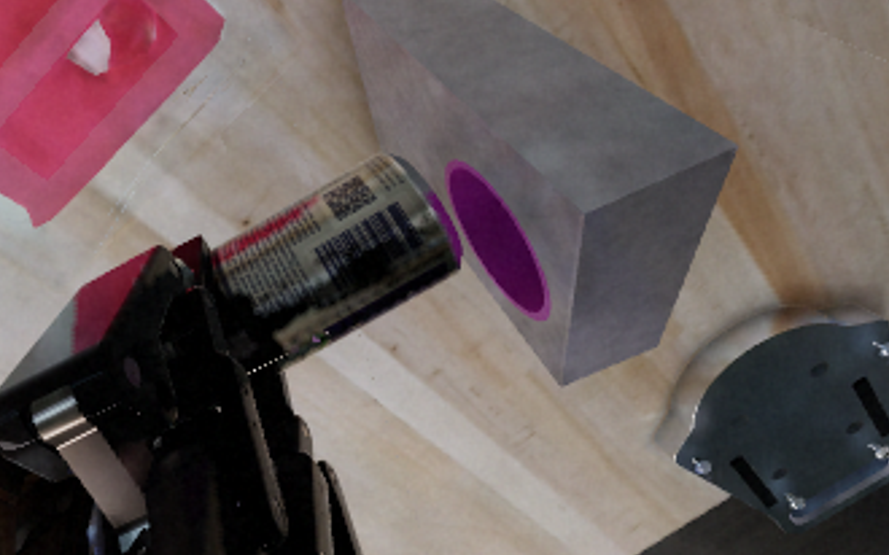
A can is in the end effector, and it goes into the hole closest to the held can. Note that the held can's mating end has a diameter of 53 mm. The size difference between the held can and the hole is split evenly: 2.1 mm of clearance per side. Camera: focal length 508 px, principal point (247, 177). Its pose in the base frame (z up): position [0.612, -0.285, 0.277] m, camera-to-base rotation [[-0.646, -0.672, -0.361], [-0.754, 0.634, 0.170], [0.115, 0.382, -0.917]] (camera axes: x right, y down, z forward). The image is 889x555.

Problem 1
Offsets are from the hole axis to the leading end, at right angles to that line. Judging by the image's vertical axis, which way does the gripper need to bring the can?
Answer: Down
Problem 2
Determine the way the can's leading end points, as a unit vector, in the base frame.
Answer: [-0.20, -0.98, -0.04]
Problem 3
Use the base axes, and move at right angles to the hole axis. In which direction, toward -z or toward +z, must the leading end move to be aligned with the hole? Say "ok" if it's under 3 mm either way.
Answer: +z
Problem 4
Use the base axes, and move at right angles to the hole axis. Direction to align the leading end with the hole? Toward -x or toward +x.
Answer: -x
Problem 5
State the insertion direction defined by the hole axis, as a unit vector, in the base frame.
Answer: [-0.28, -0.96, 0.00]
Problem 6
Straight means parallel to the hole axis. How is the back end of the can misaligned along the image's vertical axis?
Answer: Tilted down
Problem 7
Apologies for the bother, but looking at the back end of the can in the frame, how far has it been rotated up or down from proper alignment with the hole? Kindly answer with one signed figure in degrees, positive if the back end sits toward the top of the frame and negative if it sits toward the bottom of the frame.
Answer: -5°
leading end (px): (427, 205)
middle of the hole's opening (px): (491, 238)
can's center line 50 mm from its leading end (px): (312, 271)
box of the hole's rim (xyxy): [449, 168, 544, 312]
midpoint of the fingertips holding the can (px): (220, 299)
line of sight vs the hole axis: 73°
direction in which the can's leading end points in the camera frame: [0.86, -0.50, -0.05]
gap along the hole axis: 15.1 mm
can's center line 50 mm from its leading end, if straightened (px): (306, 260)
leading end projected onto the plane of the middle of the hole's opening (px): (464, 189)
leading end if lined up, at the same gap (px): (453, 255)
